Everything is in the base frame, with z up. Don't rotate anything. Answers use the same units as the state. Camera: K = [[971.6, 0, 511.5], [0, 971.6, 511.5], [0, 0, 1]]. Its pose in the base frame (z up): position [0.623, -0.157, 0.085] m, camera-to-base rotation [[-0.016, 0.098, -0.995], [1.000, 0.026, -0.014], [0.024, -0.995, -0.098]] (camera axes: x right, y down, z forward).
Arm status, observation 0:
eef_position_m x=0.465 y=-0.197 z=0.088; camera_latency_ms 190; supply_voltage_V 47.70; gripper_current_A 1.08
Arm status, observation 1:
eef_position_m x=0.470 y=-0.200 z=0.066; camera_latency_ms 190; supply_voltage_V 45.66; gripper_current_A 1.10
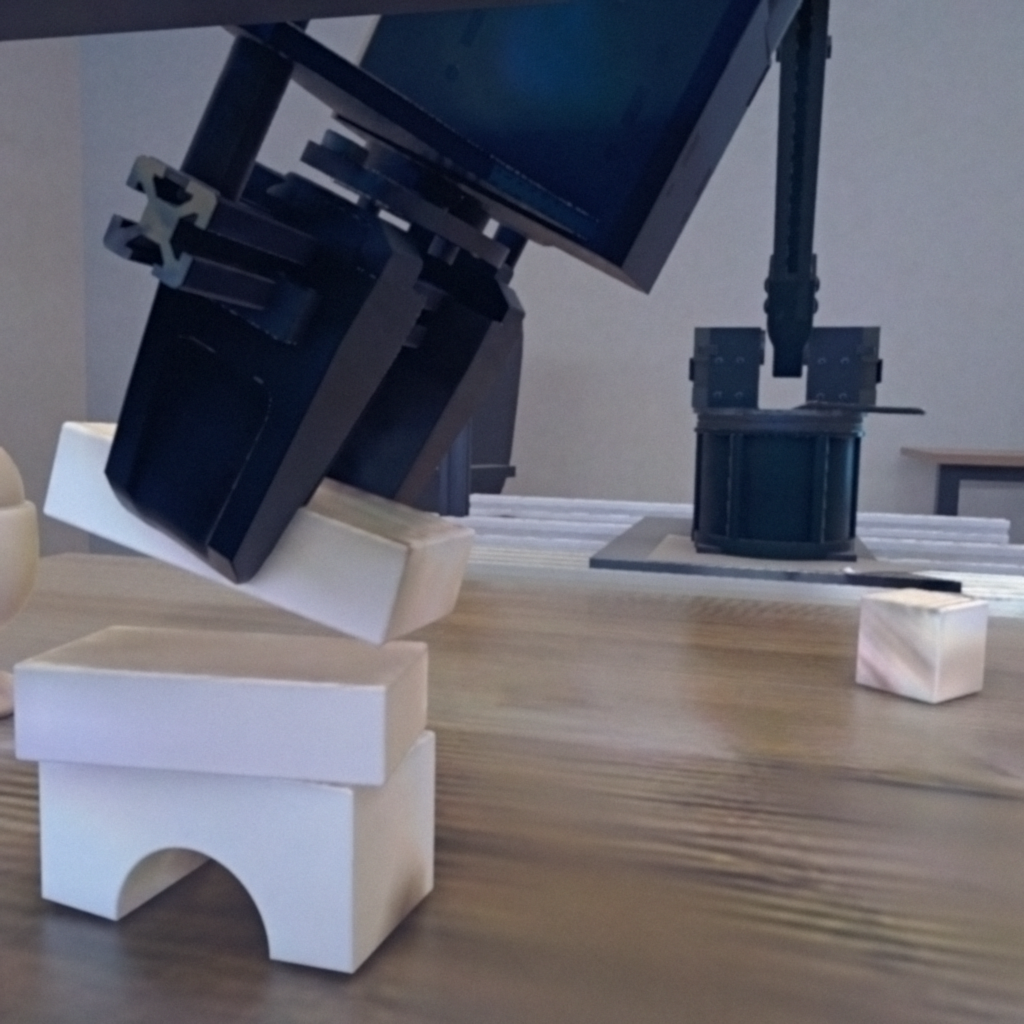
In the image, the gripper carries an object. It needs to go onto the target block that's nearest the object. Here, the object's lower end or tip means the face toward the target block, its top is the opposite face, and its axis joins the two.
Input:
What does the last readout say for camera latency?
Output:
190 ms

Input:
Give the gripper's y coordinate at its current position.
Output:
-0.200

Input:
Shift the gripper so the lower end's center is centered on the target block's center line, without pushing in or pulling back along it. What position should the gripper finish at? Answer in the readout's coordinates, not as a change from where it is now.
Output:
x=0.468 y=-0.204 z=0.066
